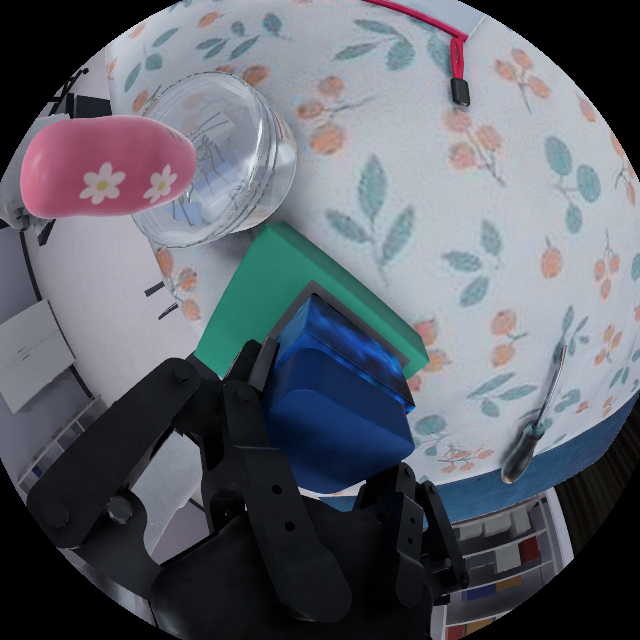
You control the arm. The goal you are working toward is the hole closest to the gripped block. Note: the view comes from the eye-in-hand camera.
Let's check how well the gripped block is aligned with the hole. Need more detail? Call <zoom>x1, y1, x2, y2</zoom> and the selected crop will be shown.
<zoom>170, 250, 460, 540</zoom>
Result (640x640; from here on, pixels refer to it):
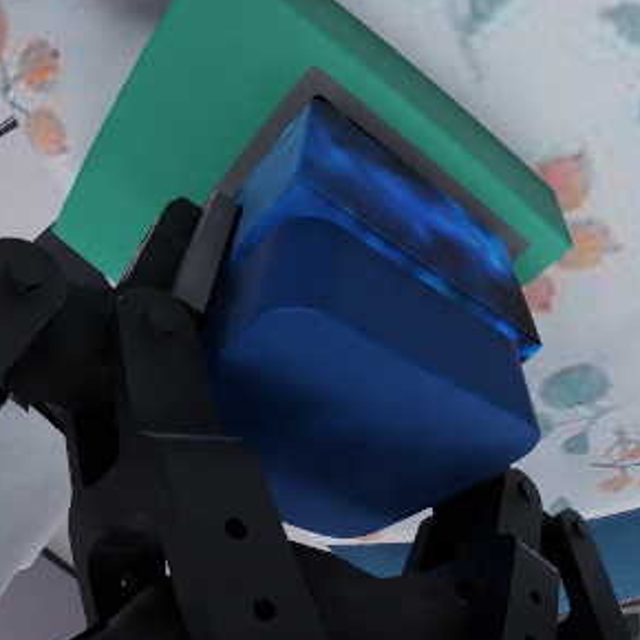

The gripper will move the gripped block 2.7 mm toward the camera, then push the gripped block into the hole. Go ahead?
No. That move goes the wrong way. Tilt the gripped block's tail end 9° left, pivoting on its leading end. Shift the gripped block 2.7 mm away from the camera. Then guide it straight in.
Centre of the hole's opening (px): (339, 249)
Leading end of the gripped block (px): (336, 256)
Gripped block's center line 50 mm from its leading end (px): (328, 414)
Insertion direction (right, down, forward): [0.19, -0.42, 0.89]
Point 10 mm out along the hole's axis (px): (332, 271)
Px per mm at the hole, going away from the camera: 2.9
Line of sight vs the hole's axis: 37°
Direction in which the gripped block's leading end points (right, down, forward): [0.04, -0.44, 0.90]
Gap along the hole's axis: 6.8 mm
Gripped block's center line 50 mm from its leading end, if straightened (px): (289, 408)
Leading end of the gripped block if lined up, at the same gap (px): (335, 263)
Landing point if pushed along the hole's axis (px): (341, 241)
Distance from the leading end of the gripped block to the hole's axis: 2.7 mm
